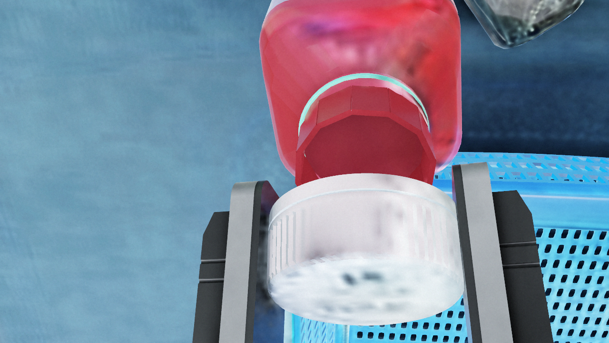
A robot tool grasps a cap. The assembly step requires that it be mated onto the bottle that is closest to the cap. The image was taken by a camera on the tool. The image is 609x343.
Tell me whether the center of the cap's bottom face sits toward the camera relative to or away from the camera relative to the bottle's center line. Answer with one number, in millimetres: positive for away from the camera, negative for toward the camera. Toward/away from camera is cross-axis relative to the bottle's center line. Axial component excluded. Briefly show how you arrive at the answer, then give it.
Leading end at (362, 222), bottle at (364, 172)
Gap along the axis ≈ 20.2 mm
Pushed straight on, it lands at (362, 171)
Its miss has a component of 0.9 px toward the camera
Scale that way ≈ 3.51 px/mm
Offset = 0.9 / 3.51 = 0.3 mm
=> -0.3
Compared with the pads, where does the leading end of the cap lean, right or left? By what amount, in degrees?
Left, 1°
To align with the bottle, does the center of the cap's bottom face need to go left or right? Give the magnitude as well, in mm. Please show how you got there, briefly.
Leading end at (362, 222), bottle at (364, 172)
Gap along the axis ≈ 20.2 mm
Pushed straight on, it lands at (362, 171)
Its miss has a component of 2.2 px left
Scale that way ≈ 4.16 px/mm
Offset = 2.2 / 4.16 = 0.5 mm
=> Right, 0.5 mm
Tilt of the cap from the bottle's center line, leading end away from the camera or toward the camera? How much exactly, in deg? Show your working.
If it were straight, the cap would be seen about 37° from end-on
It's seen about 63° from end-on
Its tail end leans 63 - 37 = 26° away from the camera, so its leading end points toward the camera
=> Toward, 26°
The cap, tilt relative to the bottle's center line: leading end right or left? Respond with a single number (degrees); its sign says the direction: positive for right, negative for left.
0
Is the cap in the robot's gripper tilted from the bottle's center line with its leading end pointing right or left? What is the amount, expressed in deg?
0°
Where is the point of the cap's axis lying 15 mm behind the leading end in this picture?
(364, 289)
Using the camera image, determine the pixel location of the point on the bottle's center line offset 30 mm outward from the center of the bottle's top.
(365, 252)
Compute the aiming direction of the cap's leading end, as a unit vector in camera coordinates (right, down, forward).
[0.03, -0.85, 0.52]
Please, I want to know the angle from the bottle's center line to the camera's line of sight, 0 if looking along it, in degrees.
32°
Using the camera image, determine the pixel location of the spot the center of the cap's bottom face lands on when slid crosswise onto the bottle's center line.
(365, 222)
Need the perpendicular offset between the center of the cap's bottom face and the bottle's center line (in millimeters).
0.6 mm
